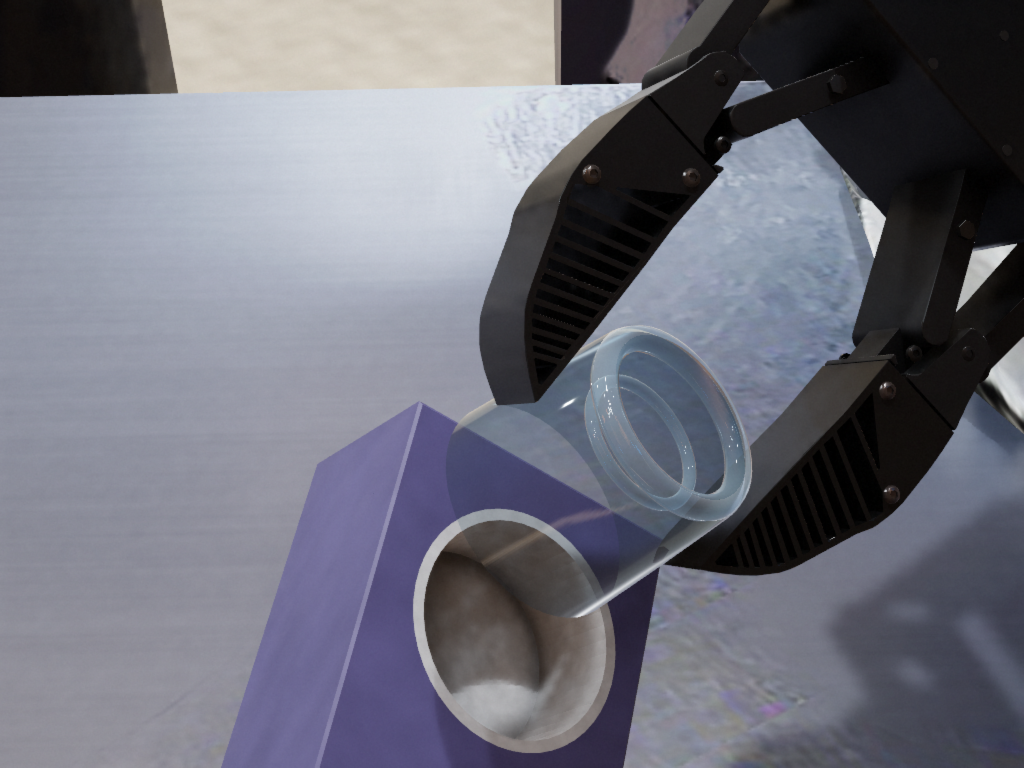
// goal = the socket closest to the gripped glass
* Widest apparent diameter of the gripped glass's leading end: 234 px
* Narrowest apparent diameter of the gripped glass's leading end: 142 px
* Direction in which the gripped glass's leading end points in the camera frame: [-0.66, 0.47, 0.59]
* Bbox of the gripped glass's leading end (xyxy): [445, 406, 619, 617]

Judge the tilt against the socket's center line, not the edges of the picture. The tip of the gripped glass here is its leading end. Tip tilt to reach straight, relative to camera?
11° away from the camera.

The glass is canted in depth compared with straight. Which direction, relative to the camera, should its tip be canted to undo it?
Away from the camera
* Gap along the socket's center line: 28.3 mm

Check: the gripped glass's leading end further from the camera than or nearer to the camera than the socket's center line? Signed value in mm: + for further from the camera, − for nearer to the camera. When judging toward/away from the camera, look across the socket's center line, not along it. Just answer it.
-5.3

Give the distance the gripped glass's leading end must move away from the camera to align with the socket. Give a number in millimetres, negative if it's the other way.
+5.3
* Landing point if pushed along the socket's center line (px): (461, 544)
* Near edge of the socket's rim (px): (435, 667)
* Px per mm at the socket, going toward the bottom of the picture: 4.4

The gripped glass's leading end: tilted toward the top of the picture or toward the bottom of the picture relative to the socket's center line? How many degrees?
6° down

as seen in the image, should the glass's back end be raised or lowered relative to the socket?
it should be lowered.
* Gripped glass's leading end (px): (535, 508)
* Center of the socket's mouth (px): (518, 628)

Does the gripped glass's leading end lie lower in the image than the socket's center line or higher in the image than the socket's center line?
Higher

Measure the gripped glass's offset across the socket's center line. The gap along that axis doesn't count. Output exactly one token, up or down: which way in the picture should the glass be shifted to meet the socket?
down
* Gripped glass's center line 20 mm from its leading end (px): (599, 467)
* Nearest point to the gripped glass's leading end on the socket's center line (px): (594, 597)
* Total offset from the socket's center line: 22.9 mm
